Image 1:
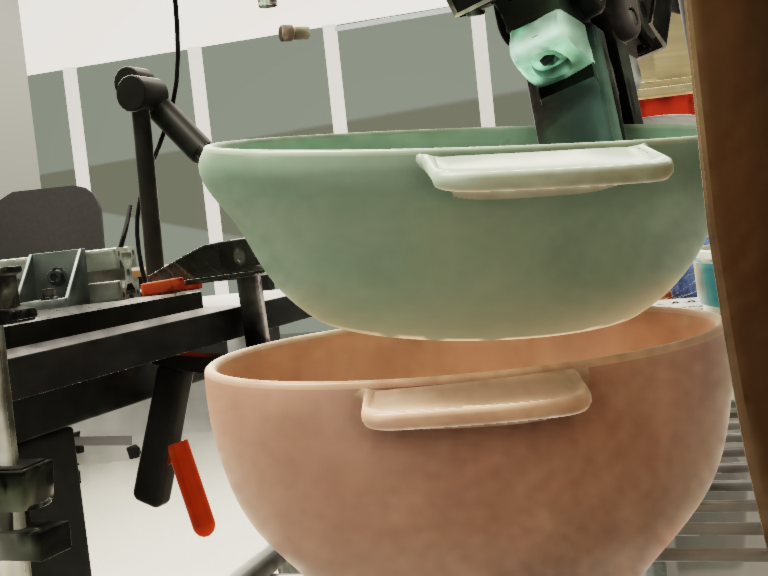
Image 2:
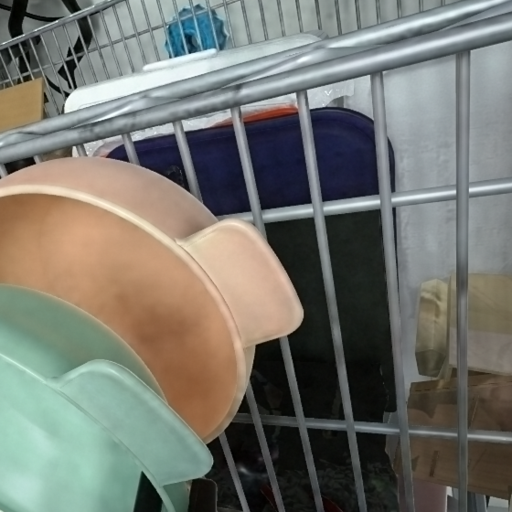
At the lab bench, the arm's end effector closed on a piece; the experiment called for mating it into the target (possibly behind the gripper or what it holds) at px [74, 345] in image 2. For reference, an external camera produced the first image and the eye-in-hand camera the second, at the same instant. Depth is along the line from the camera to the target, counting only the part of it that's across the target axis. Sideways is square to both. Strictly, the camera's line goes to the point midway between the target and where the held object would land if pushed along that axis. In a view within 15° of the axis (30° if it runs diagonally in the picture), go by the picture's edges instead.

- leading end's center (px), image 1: (475, 303)
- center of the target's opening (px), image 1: (462, 337)
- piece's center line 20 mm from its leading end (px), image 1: (473, 216)
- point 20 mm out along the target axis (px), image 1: (453, 252)
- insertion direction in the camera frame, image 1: [0.10, 0.99, 0.06]
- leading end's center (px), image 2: (61, 370)
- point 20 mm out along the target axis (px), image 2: (47, 383)
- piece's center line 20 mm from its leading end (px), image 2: (31, 413)
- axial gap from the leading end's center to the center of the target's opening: 8.2 mm
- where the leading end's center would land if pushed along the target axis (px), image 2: (71, 355)
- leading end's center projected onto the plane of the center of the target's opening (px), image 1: (478, 338)

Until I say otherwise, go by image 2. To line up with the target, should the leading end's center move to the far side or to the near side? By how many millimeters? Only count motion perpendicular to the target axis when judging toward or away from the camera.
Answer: 5.5 mm to the near side

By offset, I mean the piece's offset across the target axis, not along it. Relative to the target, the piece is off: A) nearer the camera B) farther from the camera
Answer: B

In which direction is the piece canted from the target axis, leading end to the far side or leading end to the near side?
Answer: near side

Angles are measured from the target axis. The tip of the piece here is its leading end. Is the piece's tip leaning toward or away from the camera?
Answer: It's leaning toward the camera.

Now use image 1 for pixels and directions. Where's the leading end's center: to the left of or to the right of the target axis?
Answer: right

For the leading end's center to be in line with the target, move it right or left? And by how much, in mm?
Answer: 3.7 mm left

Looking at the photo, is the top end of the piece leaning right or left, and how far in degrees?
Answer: Right, 4°
